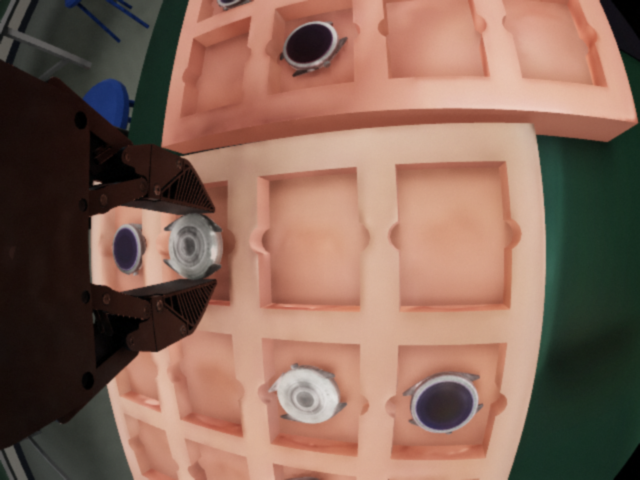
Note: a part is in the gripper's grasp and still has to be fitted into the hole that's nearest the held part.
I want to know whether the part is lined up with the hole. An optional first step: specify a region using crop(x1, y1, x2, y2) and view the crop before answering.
crop(90, 140, 320, 370)
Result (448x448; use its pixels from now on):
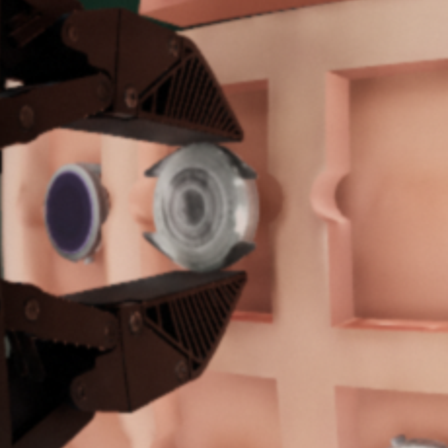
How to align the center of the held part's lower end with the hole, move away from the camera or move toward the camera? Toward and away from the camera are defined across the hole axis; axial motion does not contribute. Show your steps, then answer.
Leading end at (211, 207), hole at (199, 203)
Gap along the axis ≈ 3.0 mm
Pushed straight in, it lands at (216, 207)
Its miss has a component of 17.8 px toward the camera
Scale that way ≈ 2.23 px/mm
Offset = 17.8 / 2.23 = 8.0 mm
Answer: away
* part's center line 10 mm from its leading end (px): (191, 207)
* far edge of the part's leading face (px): (166, 208)
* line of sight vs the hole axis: 40°
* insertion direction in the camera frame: [0.30, 0.00, 0.95]
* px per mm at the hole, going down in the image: 2.9
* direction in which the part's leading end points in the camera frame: [0.30, 0.00, 0.95]
